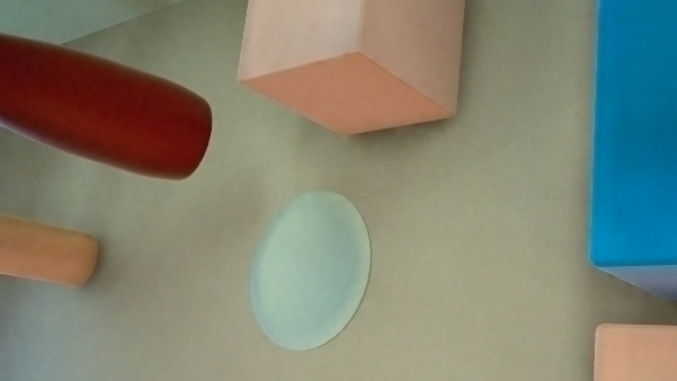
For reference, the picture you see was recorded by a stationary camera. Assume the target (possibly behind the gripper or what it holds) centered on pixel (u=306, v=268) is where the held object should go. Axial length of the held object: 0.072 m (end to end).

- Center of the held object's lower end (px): (191, 139)
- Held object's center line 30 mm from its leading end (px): (25, 85)
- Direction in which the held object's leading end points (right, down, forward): [0.69, 0.21, 0.69]
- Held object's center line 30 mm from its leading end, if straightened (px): (39, 79)
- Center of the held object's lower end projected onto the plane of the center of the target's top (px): (283, 176)

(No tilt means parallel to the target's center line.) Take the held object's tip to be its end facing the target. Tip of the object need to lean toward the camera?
No

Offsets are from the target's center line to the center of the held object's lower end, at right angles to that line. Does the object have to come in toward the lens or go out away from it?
in

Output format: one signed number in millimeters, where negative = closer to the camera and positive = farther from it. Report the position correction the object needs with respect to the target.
-16.1

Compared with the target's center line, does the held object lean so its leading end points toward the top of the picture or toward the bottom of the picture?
Up

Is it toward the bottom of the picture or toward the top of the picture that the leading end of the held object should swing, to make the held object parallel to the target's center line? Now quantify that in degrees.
Down, 2.8°
